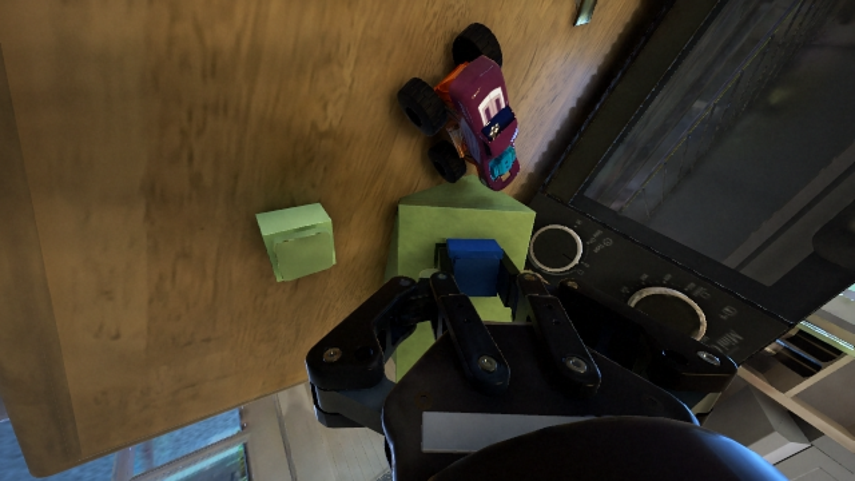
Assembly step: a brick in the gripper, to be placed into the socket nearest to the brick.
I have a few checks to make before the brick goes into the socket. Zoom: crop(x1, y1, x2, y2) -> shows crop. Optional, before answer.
crop(390, 190, 540, 340)
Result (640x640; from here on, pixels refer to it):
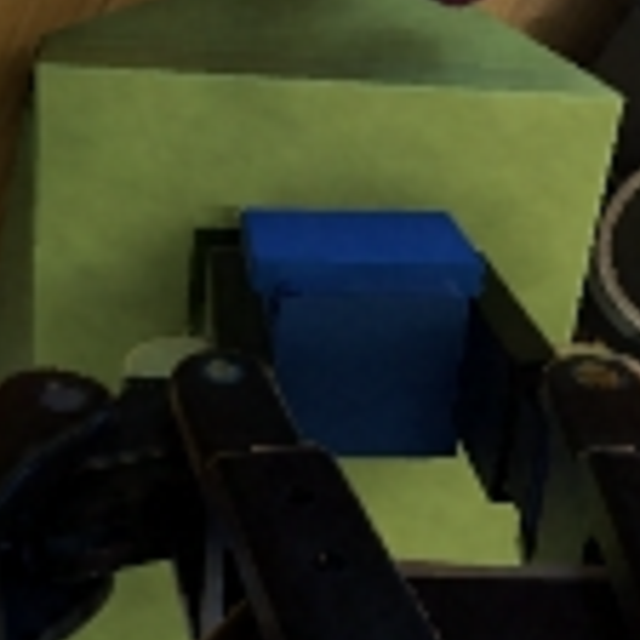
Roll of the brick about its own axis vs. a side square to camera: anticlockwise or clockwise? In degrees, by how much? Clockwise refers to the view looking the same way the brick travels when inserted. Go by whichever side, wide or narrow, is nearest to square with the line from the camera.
clockwise, 23°
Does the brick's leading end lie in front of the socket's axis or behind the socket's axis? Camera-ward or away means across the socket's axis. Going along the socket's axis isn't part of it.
in front
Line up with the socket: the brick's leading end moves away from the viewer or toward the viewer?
away
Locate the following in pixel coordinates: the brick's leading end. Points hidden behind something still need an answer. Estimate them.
[337, 302]
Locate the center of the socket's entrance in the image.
[294, 333]
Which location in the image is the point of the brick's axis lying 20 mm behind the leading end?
[360, 365]
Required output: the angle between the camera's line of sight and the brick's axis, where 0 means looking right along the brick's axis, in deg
28°
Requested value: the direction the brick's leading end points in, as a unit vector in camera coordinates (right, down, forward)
[-0.01, -0.37, 0.93]
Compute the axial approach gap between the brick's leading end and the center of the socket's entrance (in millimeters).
1.5 mm
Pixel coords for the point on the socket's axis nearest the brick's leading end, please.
[295, 337]
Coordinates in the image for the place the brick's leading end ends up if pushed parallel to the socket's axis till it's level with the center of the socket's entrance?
[335, 298]
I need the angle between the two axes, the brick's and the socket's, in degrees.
1°
